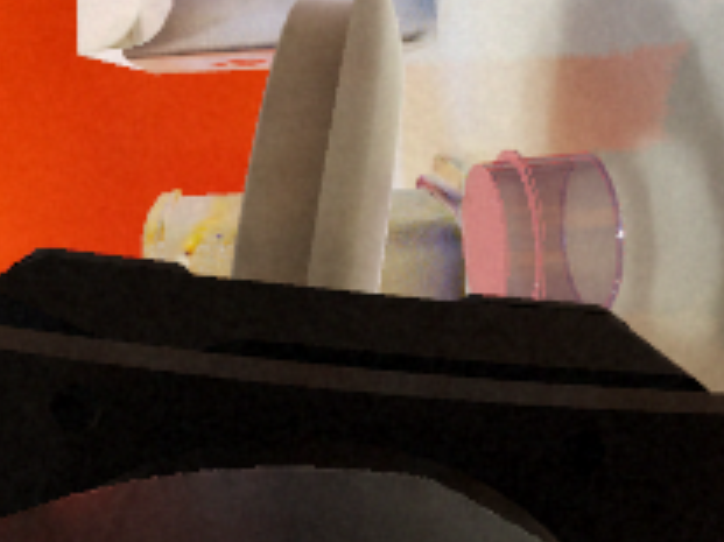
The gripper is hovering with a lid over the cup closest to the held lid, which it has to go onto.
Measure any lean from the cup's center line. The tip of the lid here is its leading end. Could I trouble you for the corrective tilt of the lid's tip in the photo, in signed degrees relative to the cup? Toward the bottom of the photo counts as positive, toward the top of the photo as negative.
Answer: -13°
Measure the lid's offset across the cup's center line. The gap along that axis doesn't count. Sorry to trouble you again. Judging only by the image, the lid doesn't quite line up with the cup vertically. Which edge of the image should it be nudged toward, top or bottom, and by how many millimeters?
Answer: Top, 4.7 mm
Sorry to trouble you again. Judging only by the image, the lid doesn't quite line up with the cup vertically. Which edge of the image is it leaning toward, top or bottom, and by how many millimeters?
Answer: Bottom, 4.7 mm
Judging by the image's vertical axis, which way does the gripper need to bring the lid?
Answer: Up
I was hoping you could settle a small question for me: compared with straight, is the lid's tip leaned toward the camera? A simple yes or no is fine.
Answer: Yes
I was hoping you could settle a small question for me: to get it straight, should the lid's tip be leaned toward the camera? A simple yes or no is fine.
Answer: No
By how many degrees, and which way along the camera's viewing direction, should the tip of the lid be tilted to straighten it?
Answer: 6° away from the camera
